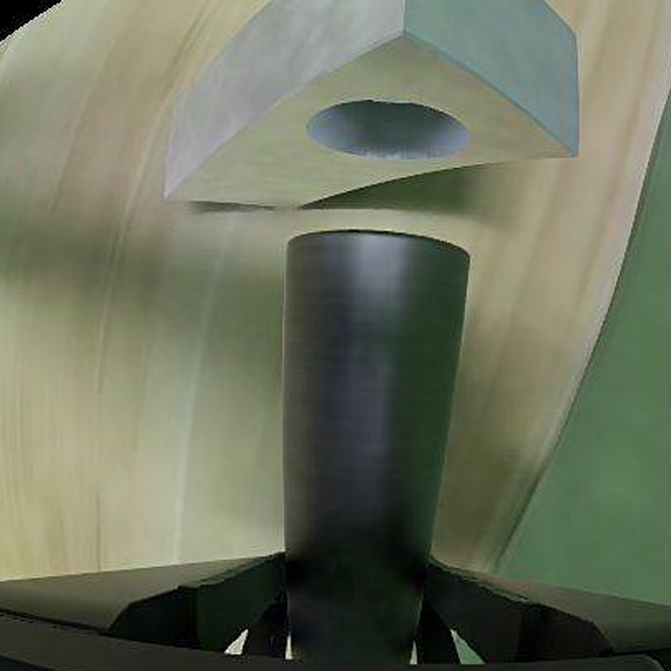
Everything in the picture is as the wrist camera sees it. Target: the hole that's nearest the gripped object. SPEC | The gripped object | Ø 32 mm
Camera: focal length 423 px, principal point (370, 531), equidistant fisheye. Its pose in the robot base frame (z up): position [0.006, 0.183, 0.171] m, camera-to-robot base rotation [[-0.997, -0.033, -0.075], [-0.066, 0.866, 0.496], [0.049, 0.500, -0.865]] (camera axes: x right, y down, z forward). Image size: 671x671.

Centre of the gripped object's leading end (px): (378, 245)
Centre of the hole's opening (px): (388, 133)
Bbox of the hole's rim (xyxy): [306, 99, 470, 159]
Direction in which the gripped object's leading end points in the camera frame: [0.07, -0.86, -0.50]
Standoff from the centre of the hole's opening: 27.9 mm
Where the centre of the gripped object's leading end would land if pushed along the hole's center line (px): (389, 111)
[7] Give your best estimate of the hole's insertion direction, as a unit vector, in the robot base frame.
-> [0.00, -1.00, 0.00]
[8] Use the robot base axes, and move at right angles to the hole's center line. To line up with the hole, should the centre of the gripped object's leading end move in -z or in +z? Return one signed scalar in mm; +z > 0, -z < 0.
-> -11.3
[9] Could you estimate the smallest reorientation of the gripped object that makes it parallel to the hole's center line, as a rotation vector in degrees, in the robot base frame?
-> [0, 0, 0]
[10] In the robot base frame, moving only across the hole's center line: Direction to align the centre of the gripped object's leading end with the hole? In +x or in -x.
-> -x
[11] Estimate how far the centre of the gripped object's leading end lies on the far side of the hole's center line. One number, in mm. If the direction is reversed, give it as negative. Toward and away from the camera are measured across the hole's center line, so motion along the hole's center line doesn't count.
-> -11.3
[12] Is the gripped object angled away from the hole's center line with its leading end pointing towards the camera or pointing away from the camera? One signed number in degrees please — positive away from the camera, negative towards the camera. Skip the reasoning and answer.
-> 0
